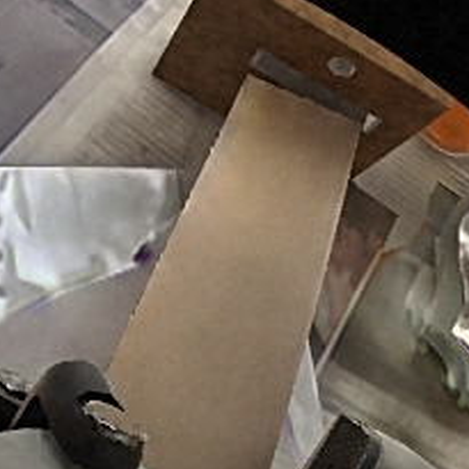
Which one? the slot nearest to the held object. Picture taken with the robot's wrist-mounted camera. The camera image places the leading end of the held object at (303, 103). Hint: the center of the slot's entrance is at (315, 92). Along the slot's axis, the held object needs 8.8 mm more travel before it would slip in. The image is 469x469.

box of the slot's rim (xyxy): [252, 51, 377, 130]
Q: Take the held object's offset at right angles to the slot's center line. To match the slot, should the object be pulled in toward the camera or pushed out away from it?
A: Pushed out
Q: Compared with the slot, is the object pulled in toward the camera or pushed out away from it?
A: Pulled in
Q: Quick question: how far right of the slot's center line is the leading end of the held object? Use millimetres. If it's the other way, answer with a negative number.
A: -3
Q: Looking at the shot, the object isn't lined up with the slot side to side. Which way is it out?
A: Left
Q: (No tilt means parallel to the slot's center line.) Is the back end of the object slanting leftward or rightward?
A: It slants rightward.
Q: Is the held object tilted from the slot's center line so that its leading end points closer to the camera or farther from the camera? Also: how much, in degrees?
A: 13° farther
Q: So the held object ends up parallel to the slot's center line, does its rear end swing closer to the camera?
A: no
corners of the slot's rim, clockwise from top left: (264, 51), (377, 119), (362, 130), (252, 66)
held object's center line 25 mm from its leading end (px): (287, 150)
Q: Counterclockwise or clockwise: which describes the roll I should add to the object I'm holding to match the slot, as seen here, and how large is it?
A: Clockwise, 9°.
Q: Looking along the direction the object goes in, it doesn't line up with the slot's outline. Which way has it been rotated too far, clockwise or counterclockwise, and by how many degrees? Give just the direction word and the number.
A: counterclockwise 9
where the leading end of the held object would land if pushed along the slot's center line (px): (310, 85)
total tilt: 13°
